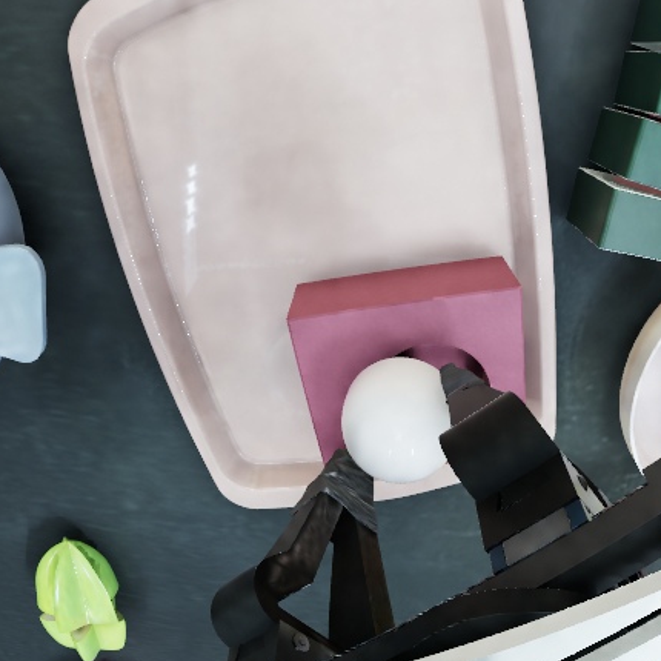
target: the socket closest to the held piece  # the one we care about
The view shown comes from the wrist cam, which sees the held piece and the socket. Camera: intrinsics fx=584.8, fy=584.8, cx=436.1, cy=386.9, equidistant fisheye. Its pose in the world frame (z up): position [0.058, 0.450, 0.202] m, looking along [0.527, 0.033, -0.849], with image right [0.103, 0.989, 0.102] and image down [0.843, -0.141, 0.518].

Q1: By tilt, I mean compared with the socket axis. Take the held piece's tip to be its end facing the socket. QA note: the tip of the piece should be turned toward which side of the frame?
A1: Left
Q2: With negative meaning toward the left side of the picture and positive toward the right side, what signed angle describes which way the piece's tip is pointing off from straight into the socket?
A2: +5.9°
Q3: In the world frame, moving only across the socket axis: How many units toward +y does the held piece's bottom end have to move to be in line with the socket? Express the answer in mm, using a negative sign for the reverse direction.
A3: +10.4
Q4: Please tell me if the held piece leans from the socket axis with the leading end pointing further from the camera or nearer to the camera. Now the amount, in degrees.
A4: 8.6 degrees further
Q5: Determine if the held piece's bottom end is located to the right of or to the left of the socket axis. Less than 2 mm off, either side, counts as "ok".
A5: left
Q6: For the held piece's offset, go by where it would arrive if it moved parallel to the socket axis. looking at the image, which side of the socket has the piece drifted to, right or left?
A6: left
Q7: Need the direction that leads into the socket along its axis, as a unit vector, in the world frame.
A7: [0.00, 0.00, -1.00]
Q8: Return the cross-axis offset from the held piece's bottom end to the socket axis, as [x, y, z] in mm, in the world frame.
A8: [0.6, 10.4, 0.0]
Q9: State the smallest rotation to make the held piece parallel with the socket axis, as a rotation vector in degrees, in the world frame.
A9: [-6, 9, 0]
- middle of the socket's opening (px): [432, 396]
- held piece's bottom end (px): [403, 410]
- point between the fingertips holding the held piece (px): [405, 418]
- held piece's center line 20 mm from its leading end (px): [398, 439]
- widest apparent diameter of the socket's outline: 119 px
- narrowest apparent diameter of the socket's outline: 100 px
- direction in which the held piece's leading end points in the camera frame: [0.02, -0.40, 0.92]
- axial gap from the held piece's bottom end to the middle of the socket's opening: 6.6 mm
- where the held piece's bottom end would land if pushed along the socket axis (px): [402, 399]
